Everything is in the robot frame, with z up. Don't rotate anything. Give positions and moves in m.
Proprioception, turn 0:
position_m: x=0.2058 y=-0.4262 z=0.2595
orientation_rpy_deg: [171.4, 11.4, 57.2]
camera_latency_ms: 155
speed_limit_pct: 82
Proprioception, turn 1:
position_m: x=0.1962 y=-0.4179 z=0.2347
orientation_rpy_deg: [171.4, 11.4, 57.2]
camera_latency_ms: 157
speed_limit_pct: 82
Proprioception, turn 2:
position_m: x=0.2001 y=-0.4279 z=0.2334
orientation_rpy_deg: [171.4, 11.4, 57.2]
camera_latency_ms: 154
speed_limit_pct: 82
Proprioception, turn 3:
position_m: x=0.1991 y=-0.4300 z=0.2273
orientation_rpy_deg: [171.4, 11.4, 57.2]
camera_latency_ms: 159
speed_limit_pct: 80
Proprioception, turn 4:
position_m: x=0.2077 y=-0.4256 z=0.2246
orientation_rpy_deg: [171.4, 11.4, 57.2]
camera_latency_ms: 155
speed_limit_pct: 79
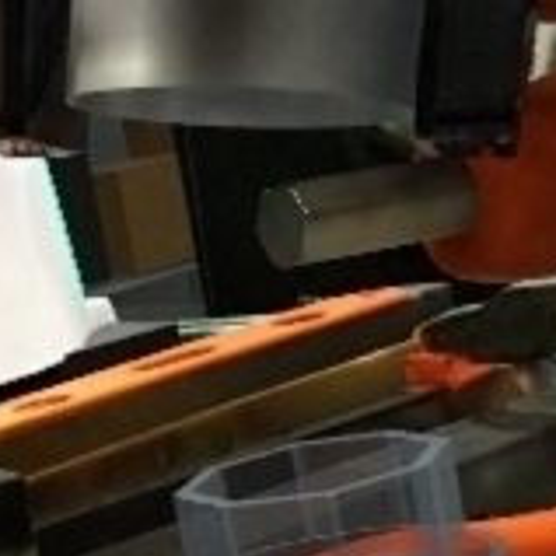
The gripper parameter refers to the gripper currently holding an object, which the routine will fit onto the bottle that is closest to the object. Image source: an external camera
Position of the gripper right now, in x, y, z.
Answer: x=0.2077 y=-0.4256 z=0.2246
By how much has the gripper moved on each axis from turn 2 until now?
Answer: x=0.0076 y=0.0023 z=-0.0088
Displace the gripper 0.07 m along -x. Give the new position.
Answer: x=0.1377 y=-0.4256 z=0.2246
